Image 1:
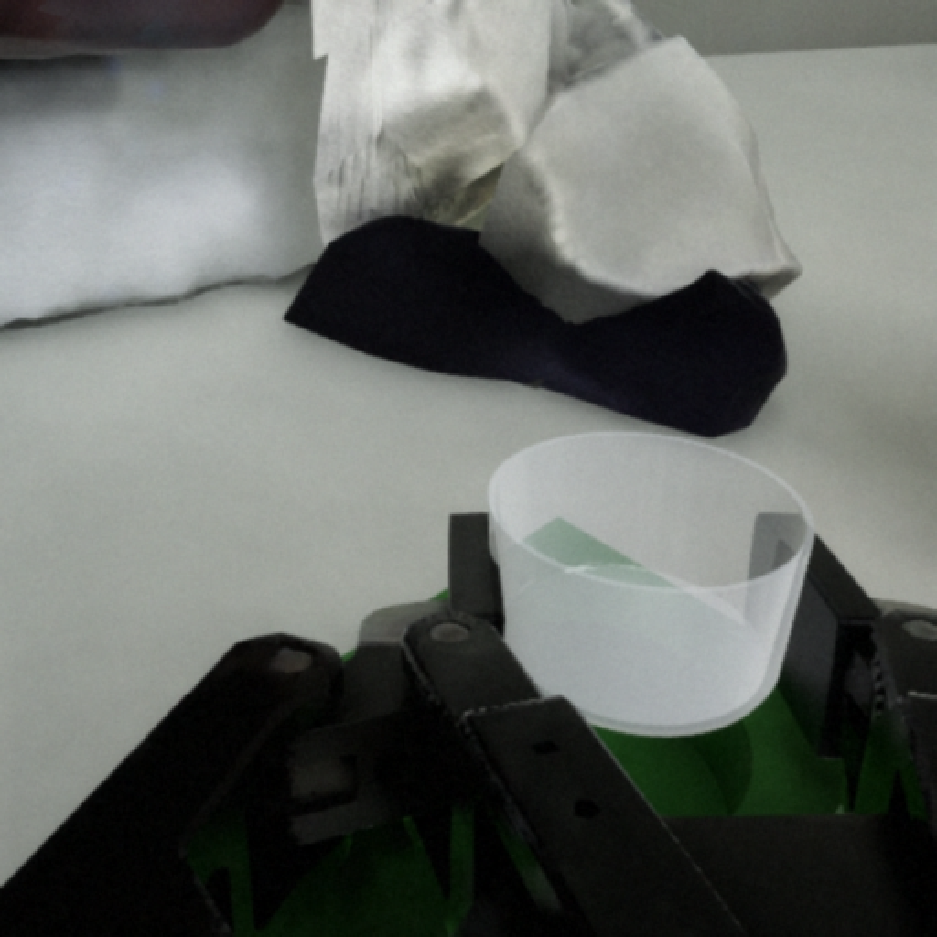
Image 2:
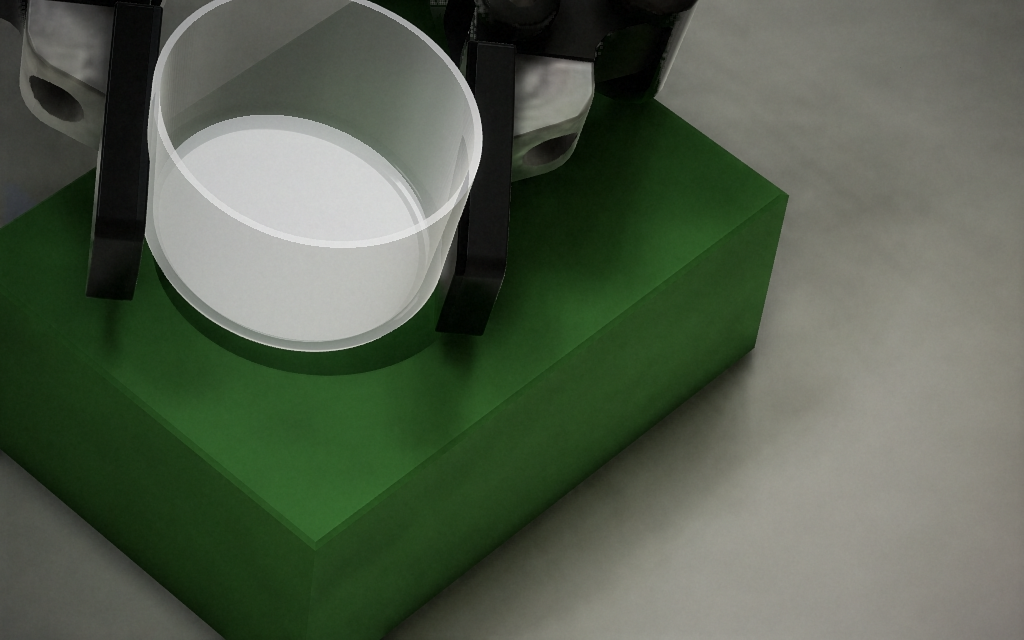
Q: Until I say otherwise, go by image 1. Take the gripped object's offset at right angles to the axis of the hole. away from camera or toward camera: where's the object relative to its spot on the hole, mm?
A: away from camera, 6.8 mm
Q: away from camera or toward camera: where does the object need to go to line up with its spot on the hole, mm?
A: toward camera, 6.8 mm
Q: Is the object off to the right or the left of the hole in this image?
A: The right
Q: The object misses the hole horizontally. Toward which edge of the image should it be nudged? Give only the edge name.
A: left
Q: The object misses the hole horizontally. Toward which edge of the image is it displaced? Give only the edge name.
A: right
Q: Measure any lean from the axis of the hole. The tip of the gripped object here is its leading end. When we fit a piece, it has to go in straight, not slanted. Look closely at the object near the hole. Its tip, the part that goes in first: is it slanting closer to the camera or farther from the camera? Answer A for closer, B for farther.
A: A
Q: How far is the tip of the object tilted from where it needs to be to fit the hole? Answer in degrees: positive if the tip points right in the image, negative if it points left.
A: +6°
